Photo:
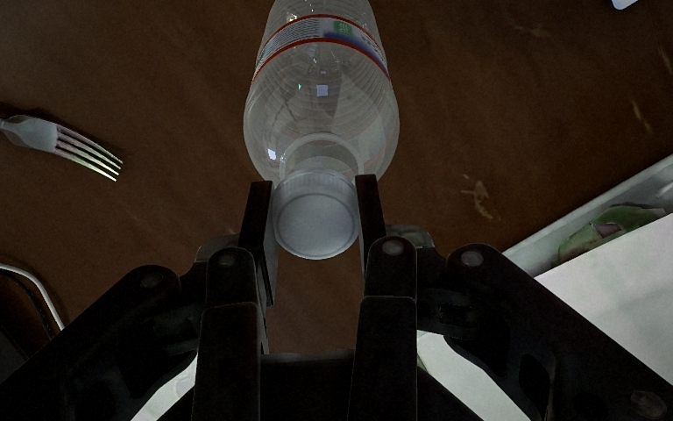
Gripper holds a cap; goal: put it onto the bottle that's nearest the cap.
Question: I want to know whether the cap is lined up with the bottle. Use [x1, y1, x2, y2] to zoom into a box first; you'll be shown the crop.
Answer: [220, 120, 390, 290]
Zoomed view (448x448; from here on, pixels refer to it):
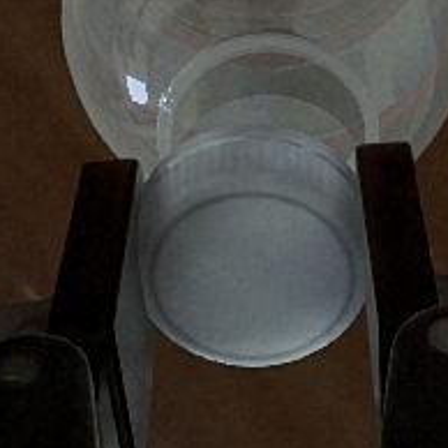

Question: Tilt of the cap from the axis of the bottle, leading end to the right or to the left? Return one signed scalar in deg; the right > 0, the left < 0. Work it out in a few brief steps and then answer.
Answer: Leading end at [253, 224]
10 mm back along its center line: [252, 270]
If it were straight, that would be at [252, 270]
The difference has a component of 0.3 px to the left
At about 8.5 px/mm, that's 0.3 / 8.5 = 0.0 mm
Its rear end leans asin(0.0 / 10) = 0° that way
Answer: 0

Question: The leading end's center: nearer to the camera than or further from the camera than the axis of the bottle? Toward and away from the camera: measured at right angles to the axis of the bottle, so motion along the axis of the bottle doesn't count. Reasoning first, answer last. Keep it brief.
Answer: Leading end at [253, 224], bottle at [268, 180]
Gap along the axis ≈ 7.1 mm
Pushed straight on, it lands at [254, 193]
Its miss has a component of 13.3 px further from the camera
Scale that way ≈ 6.69 px/mm
Offset = 13.3 / 6.69 = 2.0 mm
Answer: Further

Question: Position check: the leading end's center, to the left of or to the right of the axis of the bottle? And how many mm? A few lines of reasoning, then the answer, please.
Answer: Leading end at [253, 224], bottle at [268, 180]
Gap along the axis ≈ 7.1 mm
Pushed straight on, it lands at [254, 193]
Its miss has a component of 14.0 px to the left
Scale that way ≈ 7.88 px/mm
Offset = 14.0 / 7.88 = 1.8 mm
Answer: Left, 1.8 mm
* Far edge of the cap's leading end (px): [253, 317]
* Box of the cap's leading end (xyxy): [136, 122, 369, 317]
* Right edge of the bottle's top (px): [366, 181]
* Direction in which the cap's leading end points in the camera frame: [-0.02, -0.56, 0.83]
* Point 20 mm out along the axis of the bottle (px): [268, 271]
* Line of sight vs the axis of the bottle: 32 degrees
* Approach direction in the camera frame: [-0.02, -0.56, 0.83]
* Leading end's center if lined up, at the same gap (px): [268, 210]
